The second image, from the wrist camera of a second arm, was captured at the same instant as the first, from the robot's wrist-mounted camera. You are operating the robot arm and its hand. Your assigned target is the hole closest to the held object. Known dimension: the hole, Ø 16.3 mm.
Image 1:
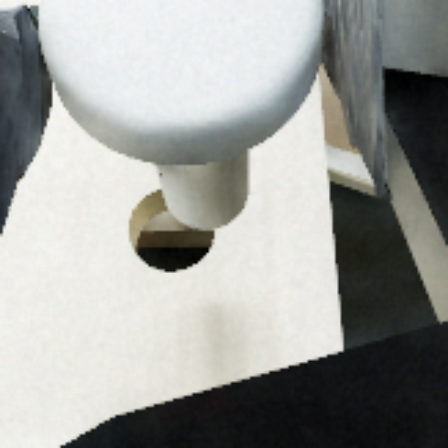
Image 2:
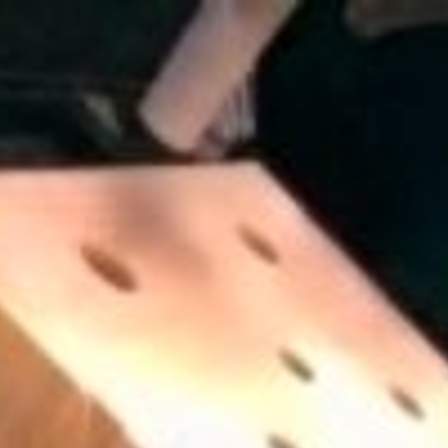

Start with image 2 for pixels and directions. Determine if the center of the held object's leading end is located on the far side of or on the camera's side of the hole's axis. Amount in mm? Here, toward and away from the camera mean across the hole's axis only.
far side, 6.6 mm

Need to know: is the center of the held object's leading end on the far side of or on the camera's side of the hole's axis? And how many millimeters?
far side, 6.6 mm

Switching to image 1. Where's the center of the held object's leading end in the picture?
[206, 190]

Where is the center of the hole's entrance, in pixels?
[171, 228]

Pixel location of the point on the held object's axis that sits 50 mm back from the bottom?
[181, 23]

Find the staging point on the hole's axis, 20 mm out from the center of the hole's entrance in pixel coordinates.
[161, 186]

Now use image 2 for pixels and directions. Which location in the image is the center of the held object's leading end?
[163, 130]

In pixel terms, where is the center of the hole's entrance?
[108, 266]

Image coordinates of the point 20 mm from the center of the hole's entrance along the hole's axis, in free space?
[159, 191]

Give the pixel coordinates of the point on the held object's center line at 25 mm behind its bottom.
[233, 25]

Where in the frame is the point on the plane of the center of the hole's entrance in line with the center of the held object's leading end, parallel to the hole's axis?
[91, 239]

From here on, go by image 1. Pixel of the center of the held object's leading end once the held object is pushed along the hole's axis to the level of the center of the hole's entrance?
[215, 249]

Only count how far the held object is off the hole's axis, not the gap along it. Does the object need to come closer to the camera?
No.

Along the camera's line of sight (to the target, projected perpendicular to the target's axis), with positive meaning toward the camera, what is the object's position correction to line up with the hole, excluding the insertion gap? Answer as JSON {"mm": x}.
{"mm": -5.6}
